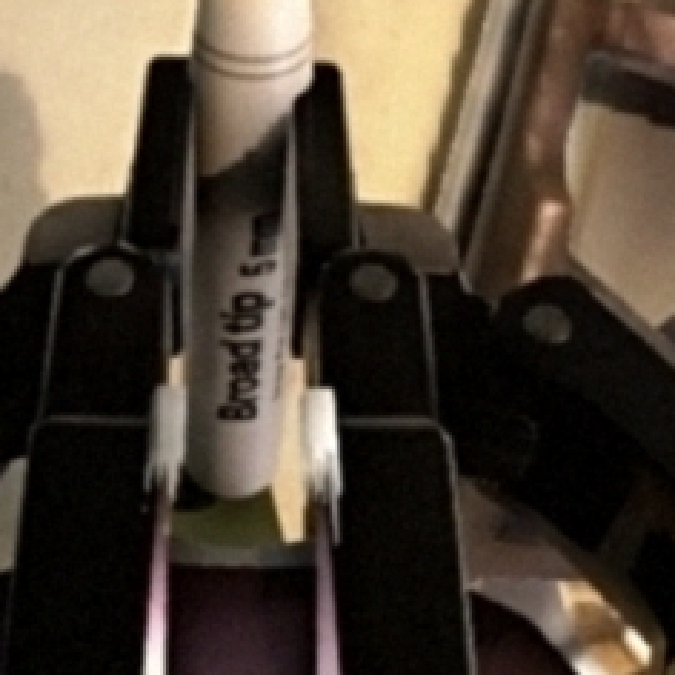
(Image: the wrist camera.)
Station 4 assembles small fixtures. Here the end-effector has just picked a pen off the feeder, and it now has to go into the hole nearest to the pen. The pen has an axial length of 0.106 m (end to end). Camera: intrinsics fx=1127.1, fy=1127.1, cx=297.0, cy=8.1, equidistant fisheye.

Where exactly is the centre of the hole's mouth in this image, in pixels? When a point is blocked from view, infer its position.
[170, 479]
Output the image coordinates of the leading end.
[232, 457]
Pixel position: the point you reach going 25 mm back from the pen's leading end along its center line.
[235, 375]
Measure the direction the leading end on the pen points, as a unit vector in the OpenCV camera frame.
[-0.06, 0.84, 0.53]
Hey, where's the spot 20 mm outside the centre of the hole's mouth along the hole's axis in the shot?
[202, 394]
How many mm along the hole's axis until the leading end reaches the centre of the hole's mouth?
7.0 mm
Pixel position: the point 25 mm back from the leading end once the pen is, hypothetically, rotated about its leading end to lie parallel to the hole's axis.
[275, 349]
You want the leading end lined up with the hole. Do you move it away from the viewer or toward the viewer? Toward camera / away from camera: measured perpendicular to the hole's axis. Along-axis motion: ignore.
toward
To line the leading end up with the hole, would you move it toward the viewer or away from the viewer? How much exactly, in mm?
4.0 mm toward
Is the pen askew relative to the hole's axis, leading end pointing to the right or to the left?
right
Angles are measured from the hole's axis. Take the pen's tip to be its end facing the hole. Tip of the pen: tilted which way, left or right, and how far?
12° to the right
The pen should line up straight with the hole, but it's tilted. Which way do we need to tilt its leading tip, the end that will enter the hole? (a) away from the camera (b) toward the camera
b
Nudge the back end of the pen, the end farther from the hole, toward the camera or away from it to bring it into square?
Away from it
